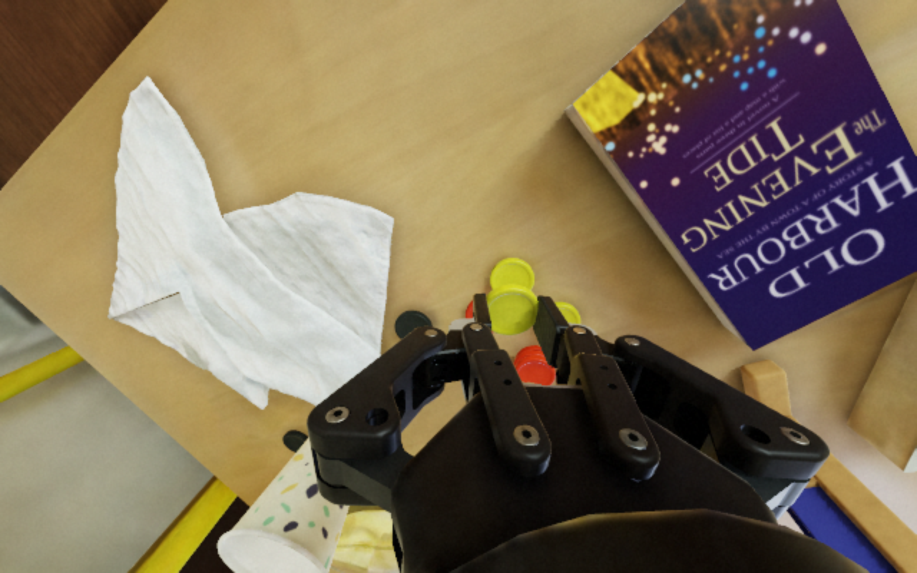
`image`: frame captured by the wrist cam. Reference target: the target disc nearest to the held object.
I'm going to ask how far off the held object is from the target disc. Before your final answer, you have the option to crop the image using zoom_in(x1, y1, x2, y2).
zoom_in(420, 200, 570, 350)
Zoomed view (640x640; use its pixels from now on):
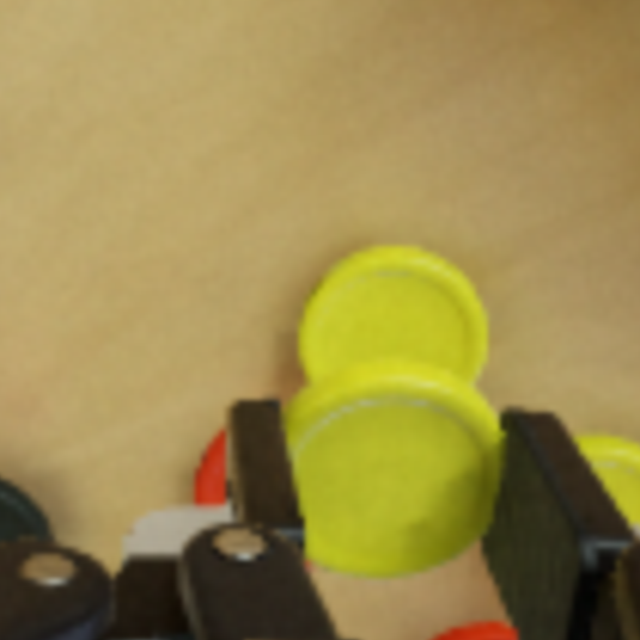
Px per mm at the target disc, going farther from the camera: 5.5
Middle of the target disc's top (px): [392, 345]

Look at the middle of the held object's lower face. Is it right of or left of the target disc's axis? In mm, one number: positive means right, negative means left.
-2

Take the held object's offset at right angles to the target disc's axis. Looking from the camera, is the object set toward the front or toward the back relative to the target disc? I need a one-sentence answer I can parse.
It is set toward the front.

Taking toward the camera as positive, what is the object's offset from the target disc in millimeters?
6 mm
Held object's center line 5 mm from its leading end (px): [386, 483]

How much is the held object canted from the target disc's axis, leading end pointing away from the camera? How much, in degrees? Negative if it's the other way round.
-6
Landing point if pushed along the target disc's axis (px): [380, 313]

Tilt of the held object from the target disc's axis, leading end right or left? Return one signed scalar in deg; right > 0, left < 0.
-6

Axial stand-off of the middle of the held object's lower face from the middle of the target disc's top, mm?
Hard to tell at this size: about 43 to 66 mm. A closer look would settle it.
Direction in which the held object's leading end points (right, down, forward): [0.02, -0.51, 0.86]
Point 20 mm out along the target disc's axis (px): [393, 397]
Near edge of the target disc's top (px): [390, 255]
